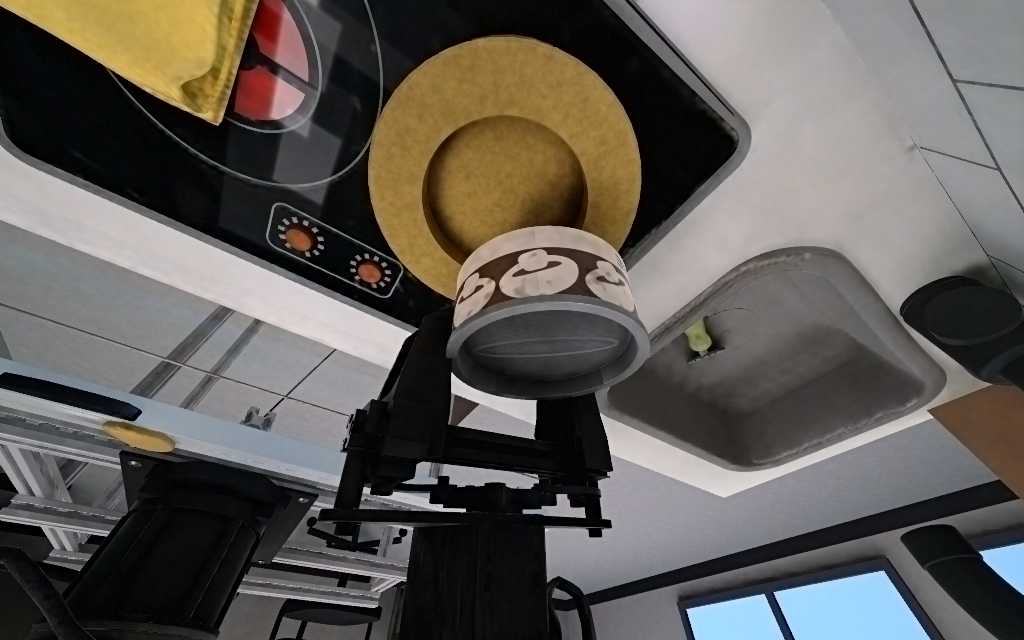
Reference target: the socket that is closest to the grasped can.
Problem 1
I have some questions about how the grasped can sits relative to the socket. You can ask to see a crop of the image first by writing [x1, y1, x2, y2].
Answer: [280, 60, 660, 440]
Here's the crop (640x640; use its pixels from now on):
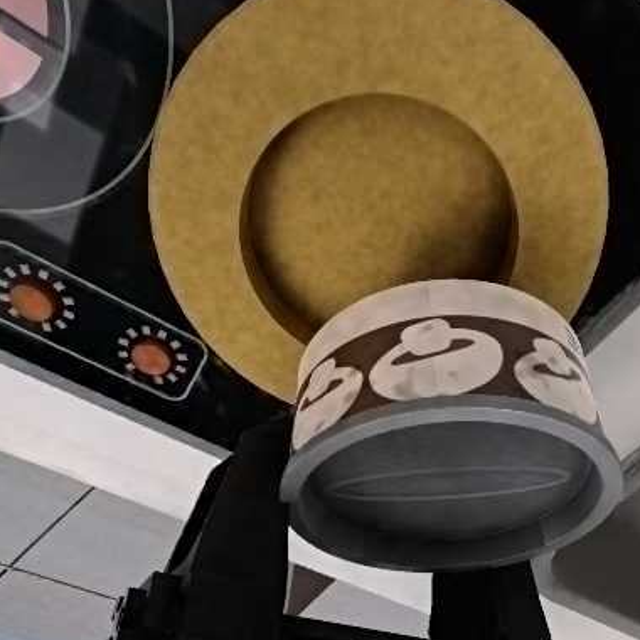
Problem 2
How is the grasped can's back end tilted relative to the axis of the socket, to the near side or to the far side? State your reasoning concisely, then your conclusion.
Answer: If it were straight, the grasped can would be seen about 36° from end-on
It's seen about 51° from end-on
Its back end leans 51 - 36 = 15° to the far side, so its leading end points to the near side
Answer: far side
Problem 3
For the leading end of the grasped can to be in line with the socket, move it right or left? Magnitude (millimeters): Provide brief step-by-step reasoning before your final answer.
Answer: Leading end at (438, 389), socket at (379, 251)
Gap along the axis ≈ 24.9 mm
Pushed straight in, it lands at (432, 332)
Its miss has a component of 49.7 px right
Scale that way ≈ 4.04 px/mm
Offset = 49.7 / 4.04 = 12.3 mm
Answer: left, 12.3 mm
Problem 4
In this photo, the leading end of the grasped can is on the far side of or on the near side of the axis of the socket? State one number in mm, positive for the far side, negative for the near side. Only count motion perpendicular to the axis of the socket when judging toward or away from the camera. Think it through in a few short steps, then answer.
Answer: Leading end at (438, 389), socket at (379, 251)
Gap along the axis ≈ 24.9 mm
Pushed straight in, it lands at (432, 332)
Its miss has a component of 83.9 px to the far side
Scale that way ≈ 3.71 px/mm
Offset = 83.9 / 3.71 = 22.6 mm
Answer: 22.6
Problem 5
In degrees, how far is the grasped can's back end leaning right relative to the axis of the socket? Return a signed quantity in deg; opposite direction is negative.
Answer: 0
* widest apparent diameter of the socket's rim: 280 px
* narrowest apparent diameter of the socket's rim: 272 px
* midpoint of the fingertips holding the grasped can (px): (370, 478)
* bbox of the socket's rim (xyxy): [239, 92, 518, 366]
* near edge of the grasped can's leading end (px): (440, 278)
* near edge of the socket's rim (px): (367, 92)
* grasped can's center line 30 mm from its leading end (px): (448, 506)
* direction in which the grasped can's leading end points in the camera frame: [-0.01, -0.82, 0.57]
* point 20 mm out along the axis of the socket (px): (377, 290)
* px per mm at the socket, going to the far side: 4.1
